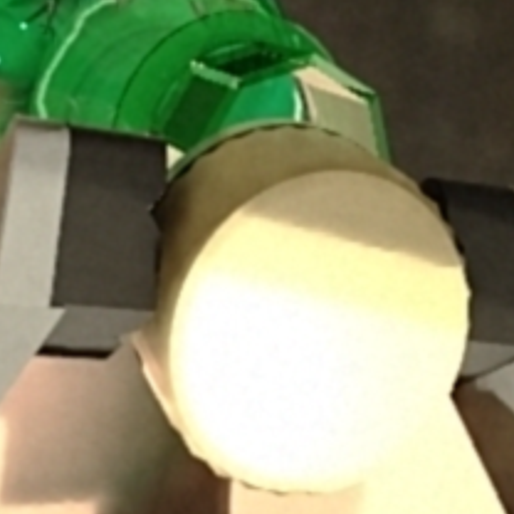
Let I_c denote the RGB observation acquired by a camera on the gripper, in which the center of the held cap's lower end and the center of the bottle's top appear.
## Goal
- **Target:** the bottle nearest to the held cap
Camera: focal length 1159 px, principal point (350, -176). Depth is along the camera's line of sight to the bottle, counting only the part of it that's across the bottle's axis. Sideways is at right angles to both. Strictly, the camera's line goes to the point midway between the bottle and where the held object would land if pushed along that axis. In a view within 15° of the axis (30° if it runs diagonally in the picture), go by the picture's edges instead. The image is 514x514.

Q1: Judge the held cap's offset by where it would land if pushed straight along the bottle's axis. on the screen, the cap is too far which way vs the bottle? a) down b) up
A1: a
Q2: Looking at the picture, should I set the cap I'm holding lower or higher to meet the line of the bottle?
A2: higher
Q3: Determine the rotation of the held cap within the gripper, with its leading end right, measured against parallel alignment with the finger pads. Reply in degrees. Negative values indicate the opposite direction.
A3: 1
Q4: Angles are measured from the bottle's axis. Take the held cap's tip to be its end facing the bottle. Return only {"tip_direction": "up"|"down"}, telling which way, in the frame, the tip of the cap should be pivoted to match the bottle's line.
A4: {"tip_direction": "down"}
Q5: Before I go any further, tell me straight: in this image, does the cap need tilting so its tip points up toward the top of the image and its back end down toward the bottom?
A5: No
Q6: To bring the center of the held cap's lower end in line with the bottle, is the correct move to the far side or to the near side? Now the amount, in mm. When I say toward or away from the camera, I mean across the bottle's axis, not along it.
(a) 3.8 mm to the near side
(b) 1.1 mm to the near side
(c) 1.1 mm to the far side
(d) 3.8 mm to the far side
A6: c
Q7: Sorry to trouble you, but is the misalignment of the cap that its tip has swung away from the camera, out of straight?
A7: Yes
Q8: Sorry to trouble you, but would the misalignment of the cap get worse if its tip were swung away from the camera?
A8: Yes
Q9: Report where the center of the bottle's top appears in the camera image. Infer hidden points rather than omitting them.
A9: (294, 167)
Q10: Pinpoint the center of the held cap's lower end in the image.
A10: (268, 266)
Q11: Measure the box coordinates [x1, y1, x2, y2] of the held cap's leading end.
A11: [121, 118, 402, 417]
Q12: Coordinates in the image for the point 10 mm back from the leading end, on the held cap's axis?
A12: (296, 297)
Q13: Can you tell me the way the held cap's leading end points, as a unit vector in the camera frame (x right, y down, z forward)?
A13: [-0.34, 0.05, 0.94]
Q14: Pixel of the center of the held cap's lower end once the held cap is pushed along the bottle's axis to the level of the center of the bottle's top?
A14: (241, 248)
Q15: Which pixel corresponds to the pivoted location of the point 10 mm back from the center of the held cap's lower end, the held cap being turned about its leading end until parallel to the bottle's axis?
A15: (308, 294)
